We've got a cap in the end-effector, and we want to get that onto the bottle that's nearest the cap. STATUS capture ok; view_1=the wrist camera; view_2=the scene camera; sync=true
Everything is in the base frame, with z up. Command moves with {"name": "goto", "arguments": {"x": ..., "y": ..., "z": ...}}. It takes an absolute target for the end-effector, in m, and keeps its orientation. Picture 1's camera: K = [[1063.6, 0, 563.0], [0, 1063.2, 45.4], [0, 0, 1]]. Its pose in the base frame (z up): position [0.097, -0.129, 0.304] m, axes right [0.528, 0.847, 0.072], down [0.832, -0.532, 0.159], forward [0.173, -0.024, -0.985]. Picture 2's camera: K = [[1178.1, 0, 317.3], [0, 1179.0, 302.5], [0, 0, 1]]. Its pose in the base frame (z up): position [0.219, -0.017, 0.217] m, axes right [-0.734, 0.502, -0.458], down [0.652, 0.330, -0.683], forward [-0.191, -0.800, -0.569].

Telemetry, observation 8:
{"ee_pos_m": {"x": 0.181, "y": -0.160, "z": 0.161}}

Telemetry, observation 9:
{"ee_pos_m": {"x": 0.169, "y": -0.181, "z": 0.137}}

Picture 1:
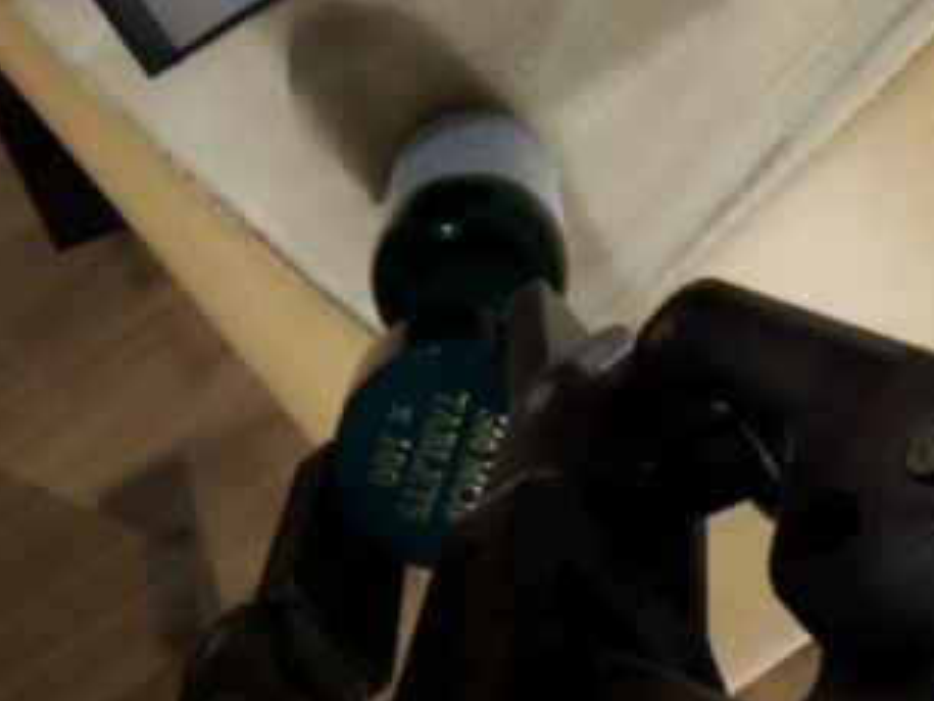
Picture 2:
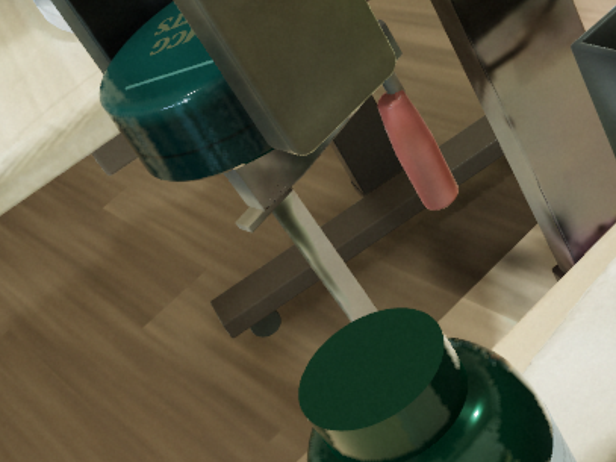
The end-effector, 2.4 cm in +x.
{"name": "goto", "arguments": {"x": 0.193, "y": -0.181, "z": 0.137}}
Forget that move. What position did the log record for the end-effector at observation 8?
{"x": 0.181, "y": -0.160, "z": 0.161}
